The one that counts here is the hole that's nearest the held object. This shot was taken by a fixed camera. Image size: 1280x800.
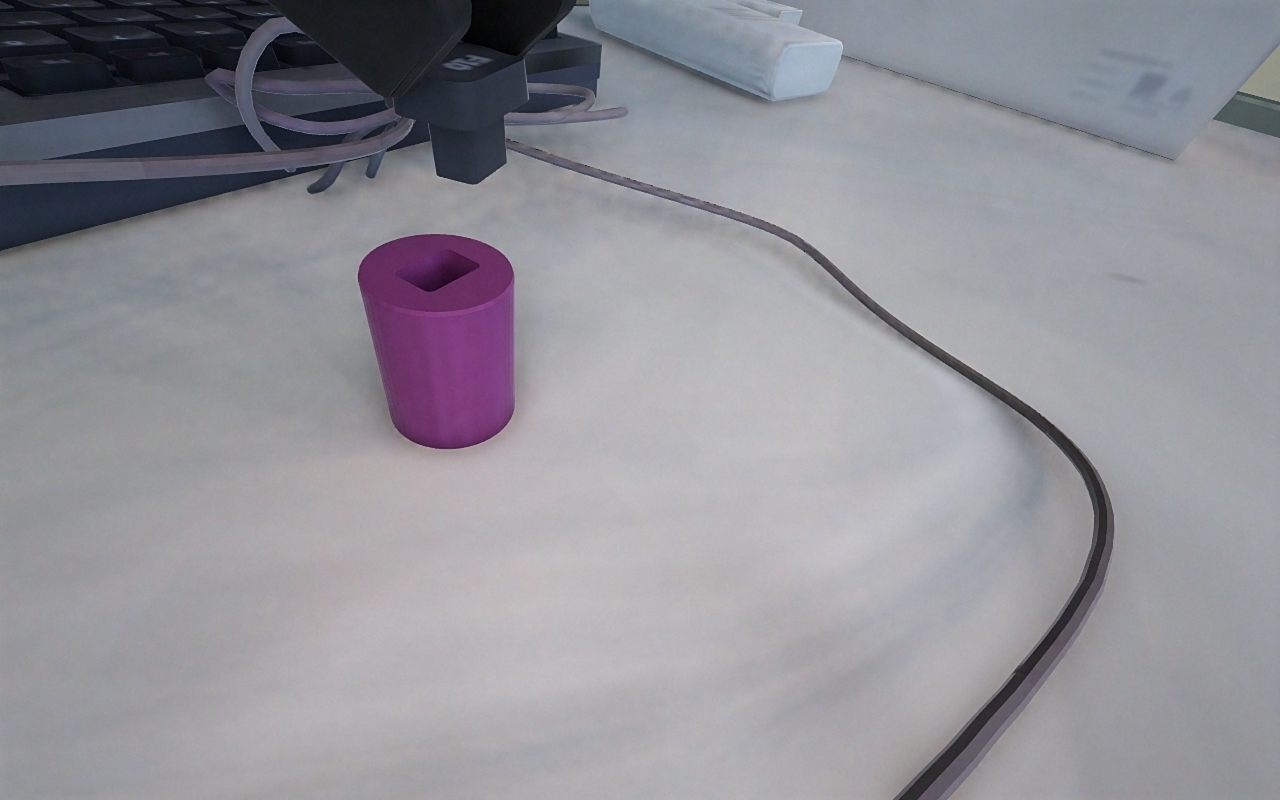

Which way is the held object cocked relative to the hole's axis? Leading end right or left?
Right
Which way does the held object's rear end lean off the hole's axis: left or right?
Left
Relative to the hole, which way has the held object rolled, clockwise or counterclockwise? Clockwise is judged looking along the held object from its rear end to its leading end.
Counterclockwise
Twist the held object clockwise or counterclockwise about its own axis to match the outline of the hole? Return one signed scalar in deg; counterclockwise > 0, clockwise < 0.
-13
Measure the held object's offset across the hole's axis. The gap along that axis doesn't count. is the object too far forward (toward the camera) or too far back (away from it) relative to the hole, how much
too far back, 1 mm
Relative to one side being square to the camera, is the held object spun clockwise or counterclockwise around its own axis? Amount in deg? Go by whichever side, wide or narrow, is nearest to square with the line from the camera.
32 degrees clockwise
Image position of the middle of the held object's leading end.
(473, 167)
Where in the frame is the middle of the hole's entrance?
(438, 269)
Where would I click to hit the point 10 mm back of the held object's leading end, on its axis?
(462, 76)
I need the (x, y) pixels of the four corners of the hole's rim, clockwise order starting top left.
(391, 273), (447, 247), (482, 265), (429, 293)
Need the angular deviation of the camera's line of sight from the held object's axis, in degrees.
68
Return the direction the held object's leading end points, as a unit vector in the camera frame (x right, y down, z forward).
[-0.11, 0.70, 0.71]
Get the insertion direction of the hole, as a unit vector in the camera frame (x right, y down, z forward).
[-0.16, 0.71, 0.69]
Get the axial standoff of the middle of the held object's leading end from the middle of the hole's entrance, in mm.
14
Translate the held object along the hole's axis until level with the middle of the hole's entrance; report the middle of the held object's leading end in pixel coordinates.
(478, 264)
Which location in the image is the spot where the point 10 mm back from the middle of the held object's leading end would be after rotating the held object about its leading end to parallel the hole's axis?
(467, 76)
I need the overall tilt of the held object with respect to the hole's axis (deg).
3
